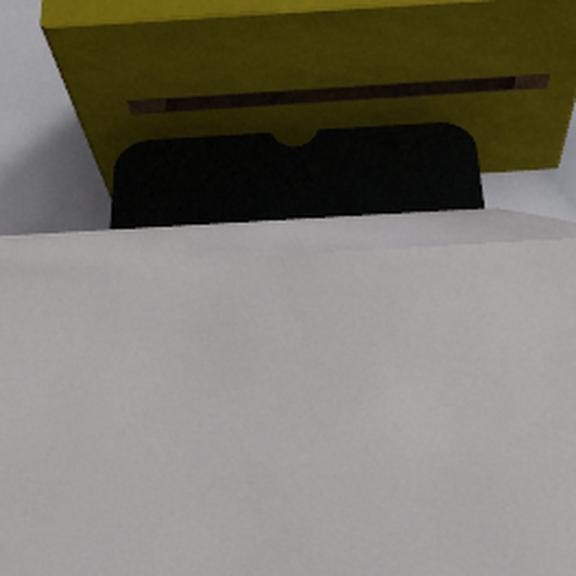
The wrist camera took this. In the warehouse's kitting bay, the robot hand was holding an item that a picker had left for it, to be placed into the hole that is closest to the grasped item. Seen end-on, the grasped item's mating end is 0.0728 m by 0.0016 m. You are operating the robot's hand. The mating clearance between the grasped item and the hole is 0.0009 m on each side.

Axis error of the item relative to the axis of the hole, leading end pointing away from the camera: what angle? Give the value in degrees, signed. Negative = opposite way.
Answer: 1
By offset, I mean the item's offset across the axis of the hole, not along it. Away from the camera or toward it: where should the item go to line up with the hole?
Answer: Away from it
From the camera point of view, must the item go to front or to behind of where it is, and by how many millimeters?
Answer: To behind, 2.8 mm
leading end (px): [294, 133]
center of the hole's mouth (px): [339, 94]
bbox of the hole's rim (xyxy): [161, 76, 515, 111]
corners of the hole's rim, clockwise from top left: [161, 99], [515, 76], [513, 89], [165, 111]
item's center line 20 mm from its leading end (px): [297, 212]
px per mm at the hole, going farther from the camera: 3.6
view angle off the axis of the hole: 45 degrees
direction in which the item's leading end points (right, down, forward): [-0.06, -0.91, 0.41]
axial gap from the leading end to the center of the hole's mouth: 12.6 mm
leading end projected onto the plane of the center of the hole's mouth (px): [292, 86]
